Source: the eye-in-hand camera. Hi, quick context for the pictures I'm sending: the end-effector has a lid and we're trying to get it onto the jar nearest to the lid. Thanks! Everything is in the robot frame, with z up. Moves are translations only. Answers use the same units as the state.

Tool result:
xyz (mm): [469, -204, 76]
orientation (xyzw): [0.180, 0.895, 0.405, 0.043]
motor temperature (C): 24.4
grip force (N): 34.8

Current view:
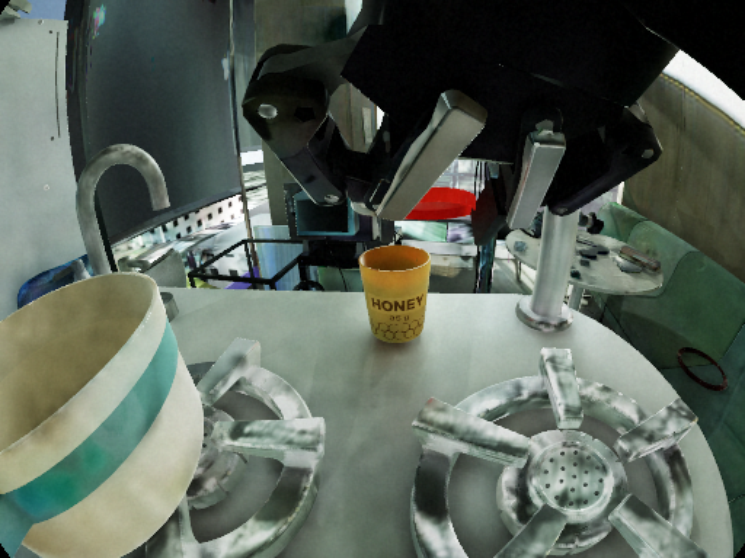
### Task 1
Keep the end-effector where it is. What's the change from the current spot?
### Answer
[0, 0, 0]
